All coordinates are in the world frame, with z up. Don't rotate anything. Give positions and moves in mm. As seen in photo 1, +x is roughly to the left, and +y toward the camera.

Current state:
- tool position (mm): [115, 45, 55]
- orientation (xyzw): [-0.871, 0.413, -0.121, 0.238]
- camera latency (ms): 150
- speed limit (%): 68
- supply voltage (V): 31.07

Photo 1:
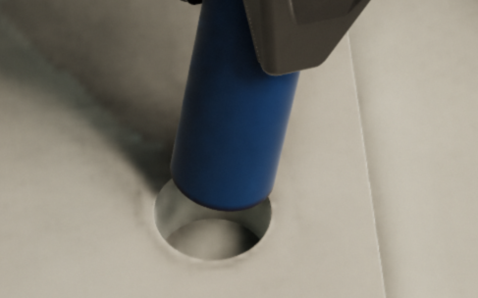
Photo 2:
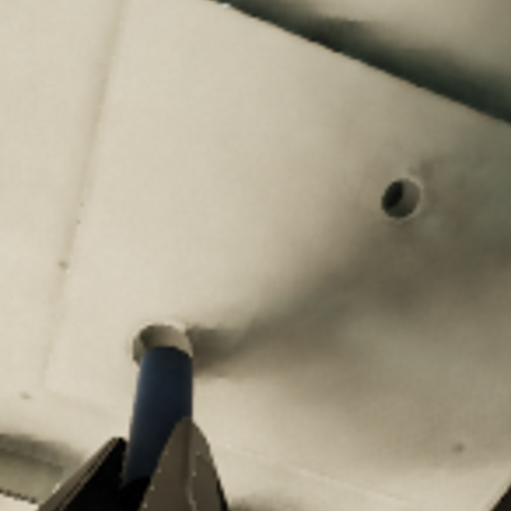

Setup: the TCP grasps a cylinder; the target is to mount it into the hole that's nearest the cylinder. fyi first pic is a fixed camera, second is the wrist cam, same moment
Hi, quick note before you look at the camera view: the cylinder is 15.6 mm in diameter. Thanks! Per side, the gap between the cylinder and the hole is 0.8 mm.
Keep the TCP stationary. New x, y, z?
[115, 45, 55]
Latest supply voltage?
31.07 V
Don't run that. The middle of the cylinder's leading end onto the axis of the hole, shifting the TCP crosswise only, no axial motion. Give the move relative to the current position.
[2, 3, 0]
